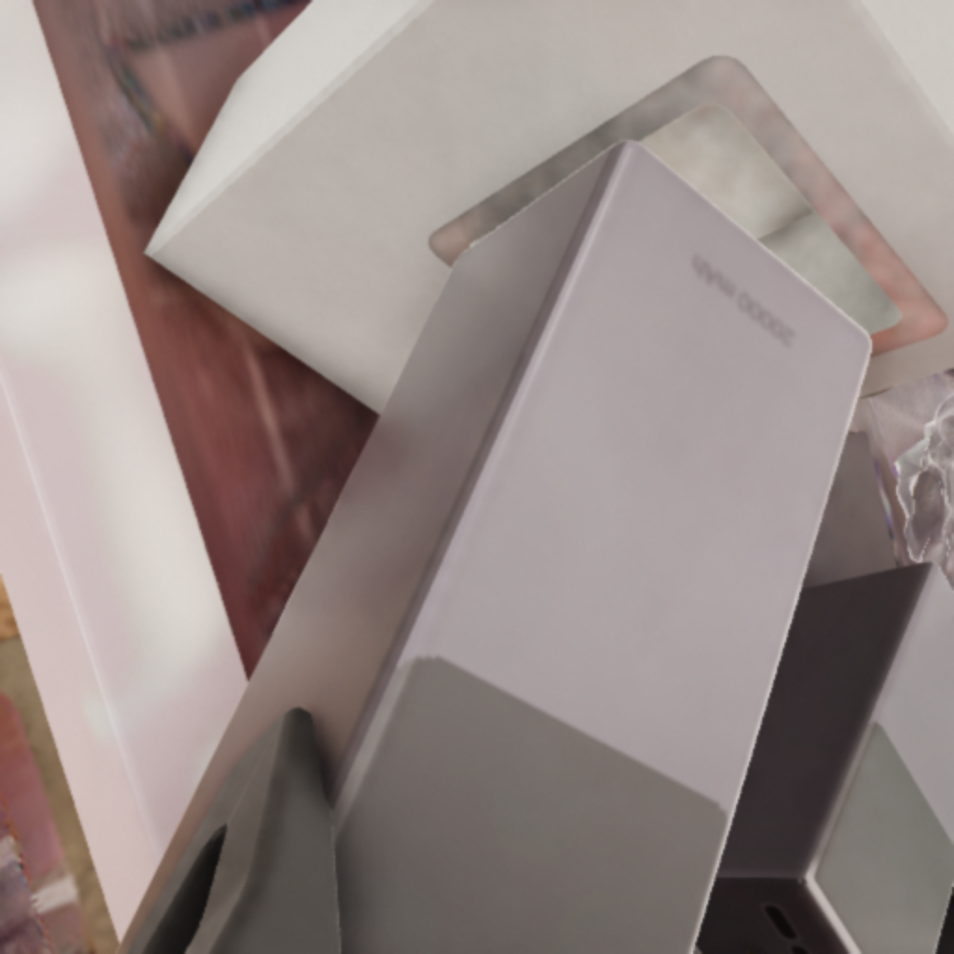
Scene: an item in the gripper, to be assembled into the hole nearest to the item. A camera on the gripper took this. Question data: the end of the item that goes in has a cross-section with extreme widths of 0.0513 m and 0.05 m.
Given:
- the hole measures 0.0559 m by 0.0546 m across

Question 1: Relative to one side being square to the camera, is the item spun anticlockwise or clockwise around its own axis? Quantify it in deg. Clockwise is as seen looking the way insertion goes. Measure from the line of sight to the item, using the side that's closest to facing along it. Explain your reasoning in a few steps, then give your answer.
Across its leading end, its midline runs from (534, 197) to (761, 371)
Square to the camera, that would run from (510, 235) to (802, 344)
So it's rolled about 28° clockwise
=> clockwise, 28 deg

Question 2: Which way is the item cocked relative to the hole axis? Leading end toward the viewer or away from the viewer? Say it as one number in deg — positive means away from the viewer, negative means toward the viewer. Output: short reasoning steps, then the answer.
If it were straight, the item would be seen about 48° from end-on
It's seen about 56° from end-on
Its back end leans 56 - 48 = 8° away from the viewer, so its leading end points toward the viewer
=> -8

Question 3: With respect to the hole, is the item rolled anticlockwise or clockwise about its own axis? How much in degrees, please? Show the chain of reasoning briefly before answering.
Across its leading end, its midline runs from (534, 197) to (761, 371)
Matched to the hole, that would run from (551, 187) to (741, 375)
So it's rolled about 10° anticlockwise
=> anticlockwise, 10 deg

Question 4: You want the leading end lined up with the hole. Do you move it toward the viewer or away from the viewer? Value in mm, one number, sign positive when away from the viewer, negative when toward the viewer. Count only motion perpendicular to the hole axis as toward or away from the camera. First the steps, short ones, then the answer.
Leading end at (654, 289), hole at (678, 283)
Gap along the axis ≈ 10.6 mm
Pushed straight in, it lands at (662, 241)
Its miss has a component of 39.2 px toward the viewer
Scale that way ≈ 4.16 px/mm
Offset = 39.2 / 4.16 = 9.4 mm
=> 9.4
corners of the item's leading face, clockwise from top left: (460, 250), (632, 125), (880, 334), (668, 400)
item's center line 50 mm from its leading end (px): (543, 564)
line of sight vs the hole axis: 47 deg
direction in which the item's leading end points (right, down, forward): [0.38, -0.86, 0.34]
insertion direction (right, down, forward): [0.23, -0.84, 0.49]
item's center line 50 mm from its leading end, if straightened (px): (603, 562)
